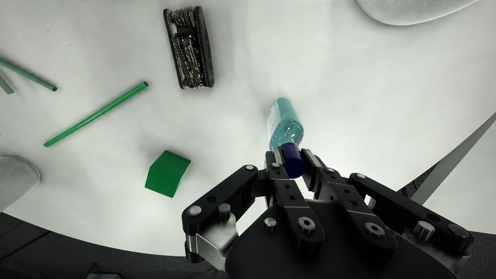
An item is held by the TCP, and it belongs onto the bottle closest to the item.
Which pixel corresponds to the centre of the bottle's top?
[286, 142]

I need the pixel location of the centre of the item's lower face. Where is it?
[288, 151]

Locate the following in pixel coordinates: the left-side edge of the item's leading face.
[277, 154]

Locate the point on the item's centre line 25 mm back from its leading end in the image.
[291, 167]

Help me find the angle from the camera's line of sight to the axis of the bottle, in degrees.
31°

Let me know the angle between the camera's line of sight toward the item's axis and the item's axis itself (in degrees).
34°

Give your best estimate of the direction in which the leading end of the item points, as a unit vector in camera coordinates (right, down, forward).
[0.08, -0.49, 0.87]

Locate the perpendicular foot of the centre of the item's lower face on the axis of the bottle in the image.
[288, 150]

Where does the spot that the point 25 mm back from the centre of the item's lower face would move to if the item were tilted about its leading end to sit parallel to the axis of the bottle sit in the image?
[292, 167]

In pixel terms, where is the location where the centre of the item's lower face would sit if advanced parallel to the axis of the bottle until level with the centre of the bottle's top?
[286, 144]

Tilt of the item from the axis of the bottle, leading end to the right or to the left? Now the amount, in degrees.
0°

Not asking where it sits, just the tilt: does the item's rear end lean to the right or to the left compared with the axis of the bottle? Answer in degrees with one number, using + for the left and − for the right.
0
